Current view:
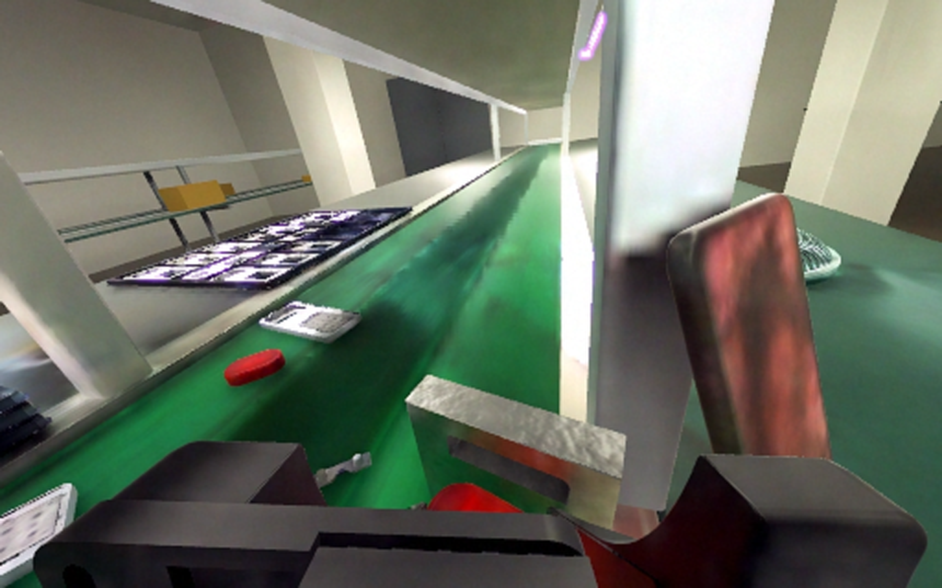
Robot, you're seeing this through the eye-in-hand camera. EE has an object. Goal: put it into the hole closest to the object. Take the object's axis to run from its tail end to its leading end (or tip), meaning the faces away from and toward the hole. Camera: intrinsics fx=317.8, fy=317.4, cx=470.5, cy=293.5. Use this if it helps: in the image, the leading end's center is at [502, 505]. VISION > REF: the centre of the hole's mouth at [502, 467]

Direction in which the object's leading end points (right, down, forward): [0.47, -0.44, 0.77]
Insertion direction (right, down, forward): [0.46, -0.45, 0.77]
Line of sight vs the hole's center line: 60°
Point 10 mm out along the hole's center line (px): [493, 487]
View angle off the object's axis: 64°
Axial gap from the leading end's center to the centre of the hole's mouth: 0.009 m
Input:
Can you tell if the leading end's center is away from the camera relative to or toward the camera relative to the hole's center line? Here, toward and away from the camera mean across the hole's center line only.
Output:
Away
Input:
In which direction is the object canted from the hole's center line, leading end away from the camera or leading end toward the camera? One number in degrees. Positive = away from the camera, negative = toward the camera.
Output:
0
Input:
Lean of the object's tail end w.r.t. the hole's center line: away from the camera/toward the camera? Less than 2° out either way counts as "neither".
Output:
neither
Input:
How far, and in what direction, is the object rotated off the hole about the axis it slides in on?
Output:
8 degrees clockwise
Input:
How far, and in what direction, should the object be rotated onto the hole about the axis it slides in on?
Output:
8 degrees counterclockwise
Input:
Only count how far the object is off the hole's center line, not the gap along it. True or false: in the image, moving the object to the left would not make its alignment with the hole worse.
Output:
True
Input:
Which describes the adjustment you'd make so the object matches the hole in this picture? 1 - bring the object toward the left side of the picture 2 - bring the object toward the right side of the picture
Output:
1
